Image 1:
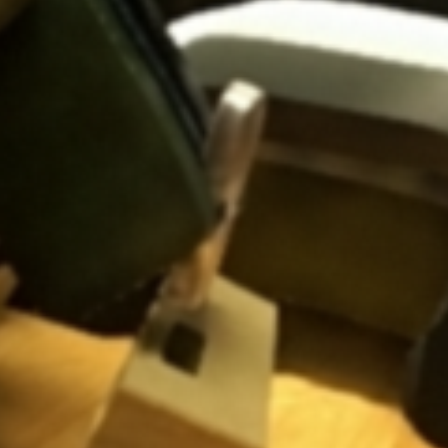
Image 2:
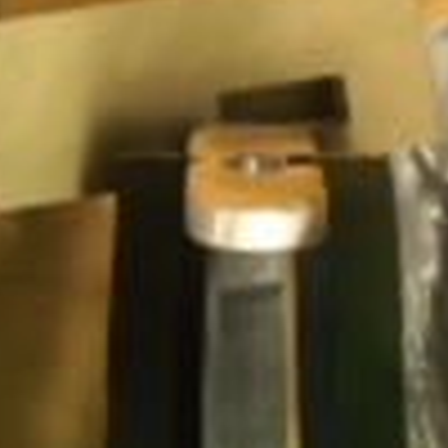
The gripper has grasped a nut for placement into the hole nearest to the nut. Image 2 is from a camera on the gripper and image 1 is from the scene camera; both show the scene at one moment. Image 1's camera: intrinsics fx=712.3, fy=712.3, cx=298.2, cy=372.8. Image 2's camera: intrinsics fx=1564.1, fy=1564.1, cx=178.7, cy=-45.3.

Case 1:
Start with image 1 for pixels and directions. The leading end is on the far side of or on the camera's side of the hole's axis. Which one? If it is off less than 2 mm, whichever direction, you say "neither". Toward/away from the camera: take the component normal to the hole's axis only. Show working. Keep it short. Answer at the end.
Leading end at (185, 302), hole at (185, 347)
Gap along the axis ≈ 3.5 mm
Pushed straight in, it lands at (172, 326)
Its miss has a component of 12.3 px away from the camera
Scale that way ≈ 3.84 px/mm
Offset = 12.3 / 3.84 = 3.2 mm
So: far side

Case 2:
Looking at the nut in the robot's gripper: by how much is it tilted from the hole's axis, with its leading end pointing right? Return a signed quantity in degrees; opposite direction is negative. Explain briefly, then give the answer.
Leading end at (185, 302)
20 mm back along its center line: (237, 127)
If it were straight, that would be at (270, 143)
The difference has a component of 37.4 px left
At about 10.0 px/mm, that's 37.4 / 10.0 = 3.7 mm
Its tail end leans asin(3.7 / 20) = 11° that way, so its leading end points right
So: +11

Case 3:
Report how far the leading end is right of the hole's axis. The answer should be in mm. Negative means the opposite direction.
-2.4

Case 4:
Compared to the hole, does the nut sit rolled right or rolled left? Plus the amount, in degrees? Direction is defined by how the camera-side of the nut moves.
10° left
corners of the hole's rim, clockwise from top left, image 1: (174, 319), (207, 335), (196, 378), (159, 360)
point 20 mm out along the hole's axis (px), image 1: (271, 191)
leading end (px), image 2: (249, 142)
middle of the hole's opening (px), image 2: (283, 108)
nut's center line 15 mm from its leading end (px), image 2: (254, 192)
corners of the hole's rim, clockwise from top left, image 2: (215, 93), (343, 73), (351, 124), (223, 144)
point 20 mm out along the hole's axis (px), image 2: (297, 118)
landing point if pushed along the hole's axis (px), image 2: (248, 139)

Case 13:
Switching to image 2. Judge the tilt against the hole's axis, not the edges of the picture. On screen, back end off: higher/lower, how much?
Lower, 11°

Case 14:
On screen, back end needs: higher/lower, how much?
Higher, 11°
